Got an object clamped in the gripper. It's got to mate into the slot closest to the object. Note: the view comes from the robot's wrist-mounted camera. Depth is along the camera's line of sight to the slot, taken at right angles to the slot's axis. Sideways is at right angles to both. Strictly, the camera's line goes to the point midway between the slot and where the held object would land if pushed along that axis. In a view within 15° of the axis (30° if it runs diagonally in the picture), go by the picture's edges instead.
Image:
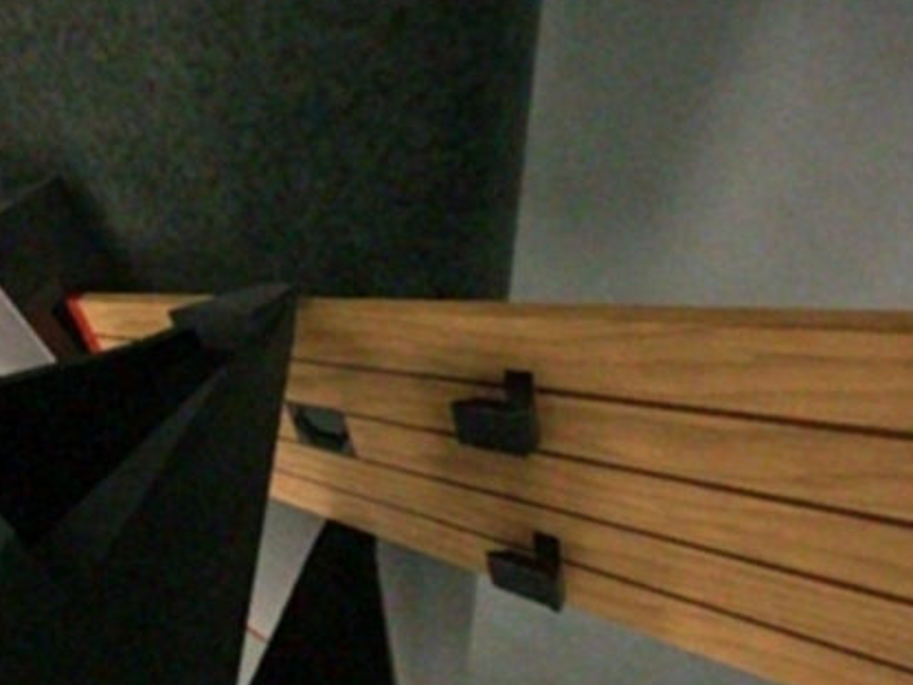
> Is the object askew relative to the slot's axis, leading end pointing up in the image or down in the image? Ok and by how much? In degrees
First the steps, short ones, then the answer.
Leading end at [112, 375]
50 mm back along its center line: [210, 396]
If it were straight, that would be at [209, 401]
The difference has a component of 4.2 px up in the image
At about 3.42 px/mm, that's 4.2 / 3.42 = 1.2 mm
Its back end leans asin(1.2 / 50) = 1° that way, so its leading end points down in the image
Answer: 1 degree down
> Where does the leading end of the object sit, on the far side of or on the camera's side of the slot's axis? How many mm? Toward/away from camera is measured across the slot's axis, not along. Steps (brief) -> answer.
Leading end at [112, 375], slot at [108, 375]
Gap along the axis ≈ 4.0 mm
Pushed straight in, it lands at [105, 374]
Its miss has a component of 3.2 px towards the camera
Scale that way ≈ 1.95 px/mm
Offset = 3.2 / 1.95 = 1.6 mm
Answer: 1.6 mm to the camera's side
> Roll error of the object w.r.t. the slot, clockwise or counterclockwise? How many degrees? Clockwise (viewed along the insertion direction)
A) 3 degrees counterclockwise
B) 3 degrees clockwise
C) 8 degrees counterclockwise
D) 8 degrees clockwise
D
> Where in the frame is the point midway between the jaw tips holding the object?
[325, 412]
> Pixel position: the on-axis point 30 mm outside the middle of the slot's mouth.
[160, 389]
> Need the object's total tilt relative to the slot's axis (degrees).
1
